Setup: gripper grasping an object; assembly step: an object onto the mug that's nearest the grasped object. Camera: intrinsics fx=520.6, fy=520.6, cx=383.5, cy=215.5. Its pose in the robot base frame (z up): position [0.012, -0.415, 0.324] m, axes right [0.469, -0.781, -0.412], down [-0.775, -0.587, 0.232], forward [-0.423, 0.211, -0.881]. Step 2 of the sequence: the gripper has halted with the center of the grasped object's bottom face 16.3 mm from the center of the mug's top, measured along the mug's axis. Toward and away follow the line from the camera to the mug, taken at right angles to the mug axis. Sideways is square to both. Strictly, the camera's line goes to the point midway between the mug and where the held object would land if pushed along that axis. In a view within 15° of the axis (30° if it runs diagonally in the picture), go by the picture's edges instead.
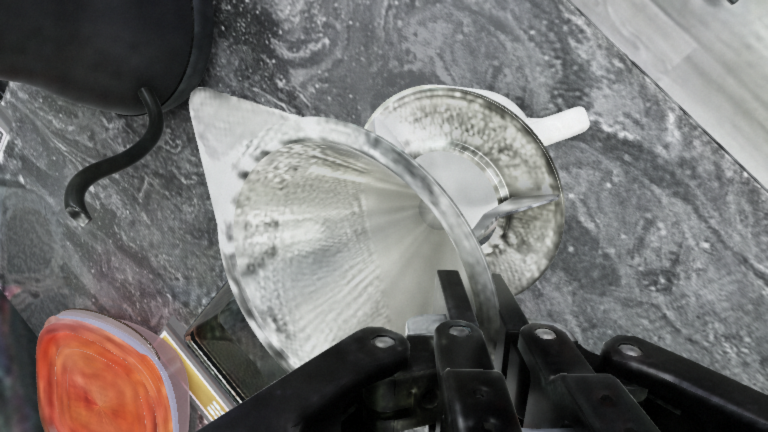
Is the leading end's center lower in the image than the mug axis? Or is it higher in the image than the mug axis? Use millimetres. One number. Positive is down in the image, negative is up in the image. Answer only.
16.5

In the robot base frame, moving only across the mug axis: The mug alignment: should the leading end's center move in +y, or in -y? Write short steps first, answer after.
Move down in the image ≈ -16.5 mm, along [-0.44, -0.90, 0.00]
Move away from the camera ≈ 7.2 mm, along [-0.90, 0.44, 0.00]
y: -16.5 × -0.9 + 7.2 × 0.44 = 18.0 mm
So: +y

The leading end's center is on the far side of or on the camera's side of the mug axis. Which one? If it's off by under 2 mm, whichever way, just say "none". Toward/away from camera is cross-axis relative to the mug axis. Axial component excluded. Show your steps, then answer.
Leading end at (448, 202), mug at (429, 171)
Gap along the axis ≈ 16.3 mm
Pushed straight on, it lands at (459, 195)
Its miss has a component of 14.2 px towards the camera
Scale that way ≈ 1.99 px/mm
Offset = 14.2 / 1.99 = 7.1 mm
So: camera's side

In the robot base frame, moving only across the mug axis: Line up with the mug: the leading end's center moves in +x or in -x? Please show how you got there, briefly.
Move down in the image ≈ -16.5 mm, along [-0.44, -0.90, 0.00]
Move away from the camera ≈ 7.2 mm, along [-0.90, 0.44, 0.00]
x: -16.5 × -0.44 + 7.2 × -0.9 = 0.8 mm
So: +x

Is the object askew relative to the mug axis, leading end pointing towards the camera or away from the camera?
towards

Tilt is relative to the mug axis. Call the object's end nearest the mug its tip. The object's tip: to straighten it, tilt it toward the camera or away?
Away, by 11°.

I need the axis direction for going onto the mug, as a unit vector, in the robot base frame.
[0.00, 0.00, -1.00]

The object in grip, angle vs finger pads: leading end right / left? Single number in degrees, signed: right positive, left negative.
32

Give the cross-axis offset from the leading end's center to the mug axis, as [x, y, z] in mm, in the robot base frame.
[0.8, 17.9, 0.0]

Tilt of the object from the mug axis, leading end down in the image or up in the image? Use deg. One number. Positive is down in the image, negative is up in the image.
-3

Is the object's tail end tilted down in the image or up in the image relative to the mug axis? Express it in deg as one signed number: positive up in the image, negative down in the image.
-3
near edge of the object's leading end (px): (548, 149)
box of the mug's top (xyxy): [355, 86, 514, 251]
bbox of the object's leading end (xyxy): [354, 87, 564, 303]
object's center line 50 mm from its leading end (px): (390, 246)
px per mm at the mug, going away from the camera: 2.0
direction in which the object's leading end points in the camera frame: [0.52, -0.35, 0.78]
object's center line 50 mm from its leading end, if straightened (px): (406, 231)
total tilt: 11 degrees
